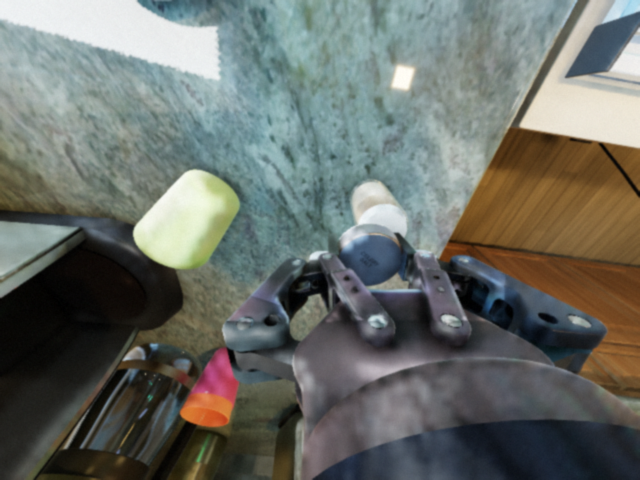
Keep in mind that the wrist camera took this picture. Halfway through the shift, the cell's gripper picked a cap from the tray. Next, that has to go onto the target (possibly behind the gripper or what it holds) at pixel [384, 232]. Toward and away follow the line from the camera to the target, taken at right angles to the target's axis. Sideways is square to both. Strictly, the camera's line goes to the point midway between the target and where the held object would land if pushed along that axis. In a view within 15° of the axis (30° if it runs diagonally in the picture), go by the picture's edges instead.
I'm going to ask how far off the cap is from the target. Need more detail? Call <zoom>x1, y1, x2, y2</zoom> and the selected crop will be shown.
<zoom>290, 150, 460, 320</zoom>
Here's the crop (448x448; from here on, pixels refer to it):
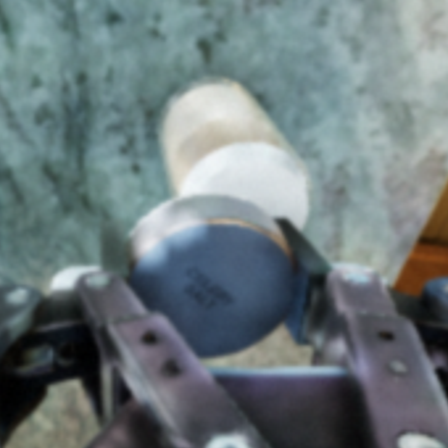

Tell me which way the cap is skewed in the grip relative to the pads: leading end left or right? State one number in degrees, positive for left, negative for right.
-1

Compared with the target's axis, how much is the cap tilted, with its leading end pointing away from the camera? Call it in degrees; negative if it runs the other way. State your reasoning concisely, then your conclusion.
Leading end at [201, 264]
10 mm back along its center line: [207, 284]
If it were straight, that would be at [206, 286]
The difference has a component of 1.0 px towards the camera
At about 3.03 px/mm, that's 1.0 / 3.03 = 0.3 mm
Its tail end leans asin(0.3 / 10) = 2° that way, so its leading end points away from the camera
Answer: 2

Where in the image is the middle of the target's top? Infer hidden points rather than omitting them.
[249, 216]

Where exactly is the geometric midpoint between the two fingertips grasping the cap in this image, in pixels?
[190, 245]

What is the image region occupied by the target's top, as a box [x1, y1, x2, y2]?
[184, 157, 315, 269]

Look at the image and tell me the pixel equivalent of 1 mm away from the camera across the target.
2.7

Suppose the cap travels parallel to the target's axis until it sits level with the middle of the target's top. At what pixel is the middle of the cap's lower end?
[190, 224]
